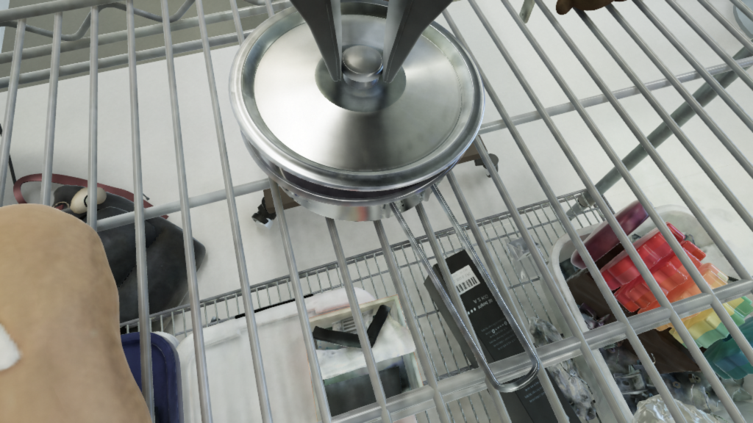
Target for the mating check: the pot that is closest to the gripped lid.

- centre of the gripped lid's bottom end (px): (360, 85)
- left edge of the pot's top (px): (237, 102)
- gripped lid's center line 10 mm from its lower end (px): (361, 66)
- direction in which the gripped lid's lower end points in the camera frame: [-0.10, 0.44, 0.89]
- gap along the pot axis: 7.0 mm
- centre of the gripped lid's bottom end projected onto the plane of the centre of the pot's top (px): (360, 98)
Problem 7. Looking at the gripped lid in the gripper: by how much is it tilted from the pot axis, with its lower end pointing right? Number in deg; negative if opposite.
-5
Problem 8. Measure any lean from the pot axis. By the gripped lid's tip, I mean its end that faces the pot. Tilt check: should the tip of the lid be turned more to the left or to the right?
right
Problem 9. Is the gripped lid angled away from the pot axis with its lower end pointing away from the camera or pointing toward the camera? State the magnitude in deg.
0 deg
